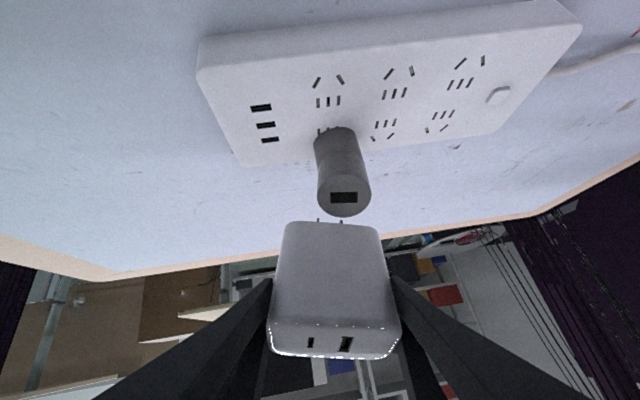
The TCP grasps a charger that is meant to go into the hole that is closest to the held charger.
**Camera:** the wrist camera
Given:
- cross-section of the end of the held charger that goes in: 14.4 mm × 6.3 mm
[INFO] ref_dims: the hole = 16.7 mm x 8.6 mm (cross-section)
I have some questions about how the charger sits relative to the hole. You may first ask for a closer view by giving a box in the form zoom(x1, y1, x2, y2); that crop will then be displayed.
zoom(270, 150, 430, 310)
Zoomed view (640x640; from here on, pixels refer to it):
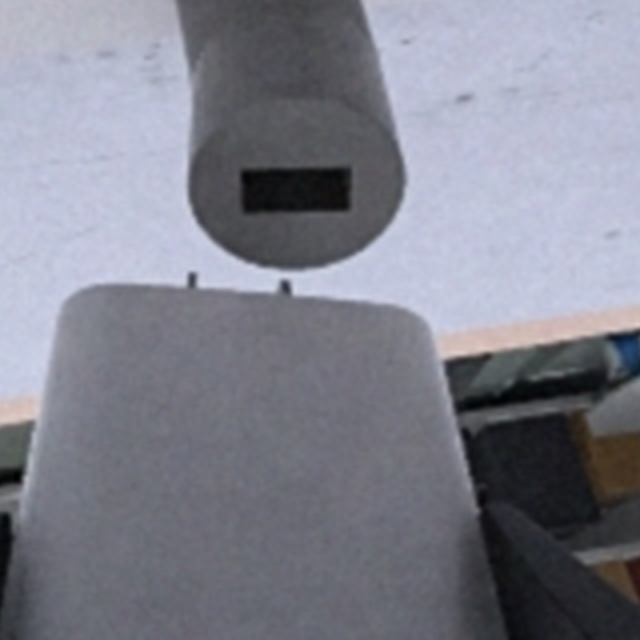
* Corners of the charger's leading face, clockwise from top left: (188, 265), (289, 273), (284, 300), (185, 292)
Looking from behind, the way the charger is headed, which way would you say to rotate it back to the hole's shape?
Counterclockwise.
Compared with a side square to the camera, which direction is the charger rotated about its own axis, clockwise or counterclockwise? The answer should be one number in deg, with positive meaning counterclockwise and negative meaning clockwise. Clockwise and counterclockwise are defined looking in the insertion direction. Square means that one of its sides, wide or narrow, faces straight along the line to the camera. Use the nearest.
-8
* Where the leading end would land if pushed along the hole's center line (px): (236, 218)
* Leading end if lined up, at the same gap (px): (301, 254)
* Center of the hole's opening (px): (296, 190)
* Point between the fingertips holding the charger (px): (244, 555)
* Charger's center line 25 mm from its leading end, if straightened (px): (238, 420)
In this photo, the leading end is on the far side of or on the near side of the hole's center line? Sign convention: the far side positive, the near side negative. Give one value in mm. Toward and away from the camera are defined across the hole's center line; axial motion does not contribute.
4.9
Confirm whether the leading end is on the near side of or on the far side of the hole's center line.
Far side
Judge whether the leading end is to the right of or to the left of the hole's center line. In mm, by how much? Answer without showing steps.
Left, 9.3 mm
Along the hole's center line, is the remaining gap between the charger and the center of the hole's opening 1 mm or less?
No
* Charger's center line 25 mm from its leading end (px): (240, 419)
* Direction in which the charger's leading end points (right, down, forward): [0.01, -0.61, 0.79]
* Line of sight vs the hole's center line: 37°
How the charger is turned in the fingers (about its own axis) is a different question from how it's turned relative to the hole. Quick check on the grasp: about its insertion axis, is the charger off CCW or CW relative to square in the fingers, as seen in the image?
CW
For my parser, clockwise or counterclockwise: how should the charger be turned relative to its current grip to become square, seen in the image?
counterclockwise
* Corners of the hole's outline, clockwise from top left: (239, 169), (352, 165), (350, 211), (241, 214)
